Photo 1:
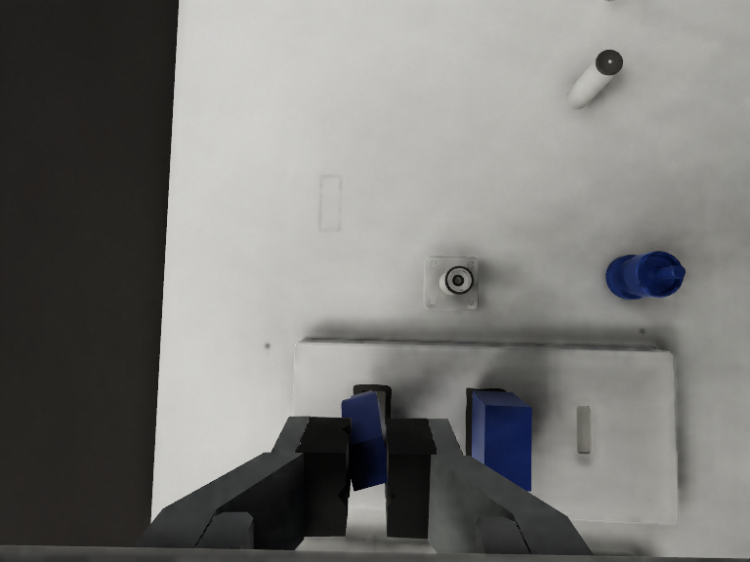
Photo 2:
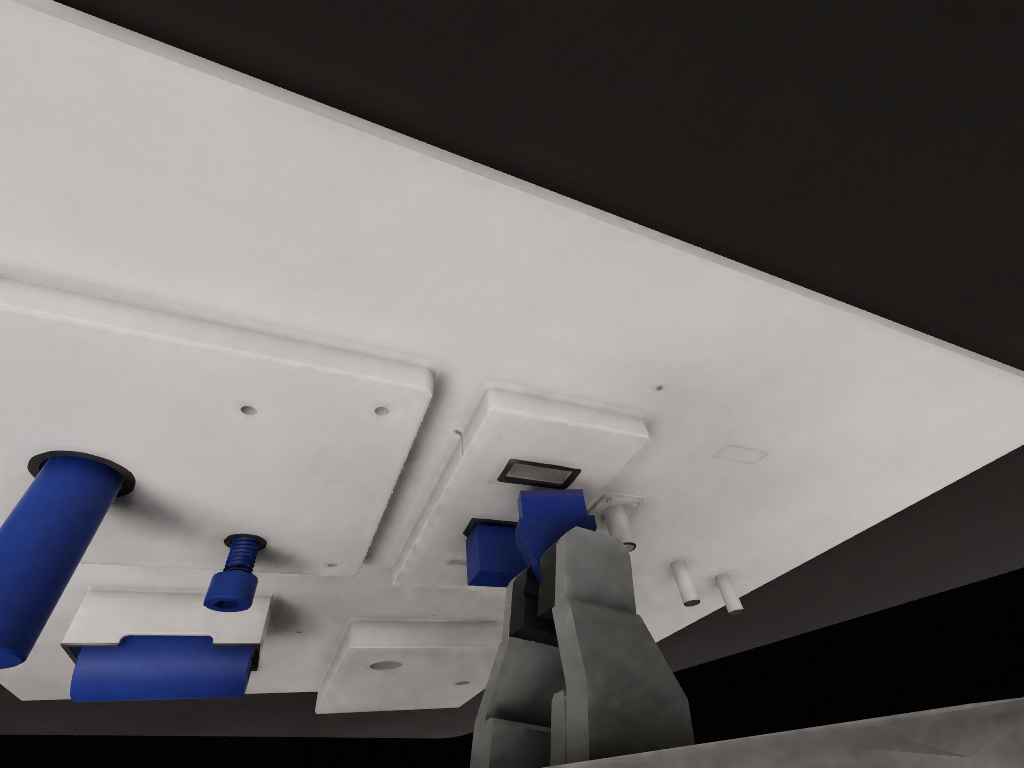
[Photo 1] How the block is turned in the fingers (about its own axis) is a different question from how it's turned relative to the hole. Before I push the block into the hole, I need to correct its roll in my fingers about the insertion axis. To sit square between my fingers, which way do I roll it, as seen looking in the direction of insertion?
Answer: Clockwise

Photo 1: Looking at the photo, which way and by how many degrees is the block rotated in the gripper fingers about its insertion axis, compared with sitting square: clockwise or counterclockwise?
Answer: counterclockwise, 16°

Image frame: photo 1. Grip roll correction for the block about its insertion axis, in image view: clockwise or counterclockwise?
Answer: clockwise

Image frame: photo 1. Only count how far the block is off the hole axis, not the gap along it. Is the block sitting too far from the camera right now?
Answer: No

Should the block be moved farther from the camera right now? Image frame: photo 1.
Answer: Yes

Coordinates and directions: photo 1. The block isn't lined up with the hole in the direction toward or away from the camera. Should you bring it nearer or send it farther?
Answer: Farther

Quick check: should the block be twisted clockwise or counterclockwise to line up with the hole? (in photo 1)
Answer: clockwise

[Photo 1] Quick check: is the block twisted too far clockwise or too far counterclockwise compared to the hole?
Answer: counterclockwise

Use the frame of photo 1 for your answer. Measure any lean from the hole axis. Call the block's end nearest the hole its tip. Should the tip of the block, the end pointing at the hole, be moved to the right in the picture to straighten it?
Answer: Yes

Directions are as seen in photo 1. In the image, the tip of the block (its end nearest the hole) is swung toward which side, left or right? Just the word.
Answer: left

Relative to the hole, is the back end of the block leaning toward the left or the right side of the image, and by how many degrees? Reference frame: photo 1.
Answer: Toward the right side, 3 degrees
